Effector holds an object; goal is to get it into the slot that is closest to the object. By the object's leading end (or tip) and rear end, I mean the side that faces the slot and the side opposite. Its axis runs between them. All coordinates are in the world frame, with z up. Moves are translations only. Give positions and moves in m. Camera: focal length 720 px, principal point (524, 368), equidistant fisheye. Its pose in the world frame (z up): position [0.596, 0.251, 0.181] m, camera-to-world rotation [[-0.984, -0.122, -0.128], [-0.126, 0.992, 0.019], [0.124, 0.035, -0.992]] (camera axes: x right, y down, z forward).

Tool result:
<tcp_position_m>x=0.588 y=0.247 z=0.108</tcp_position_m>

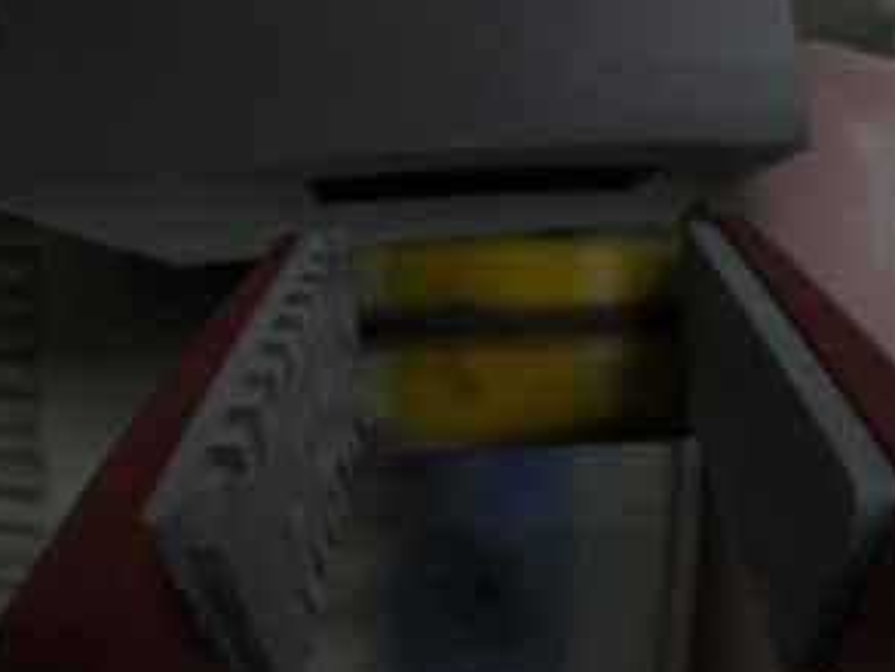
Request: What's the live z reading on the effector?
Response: 0.108 m
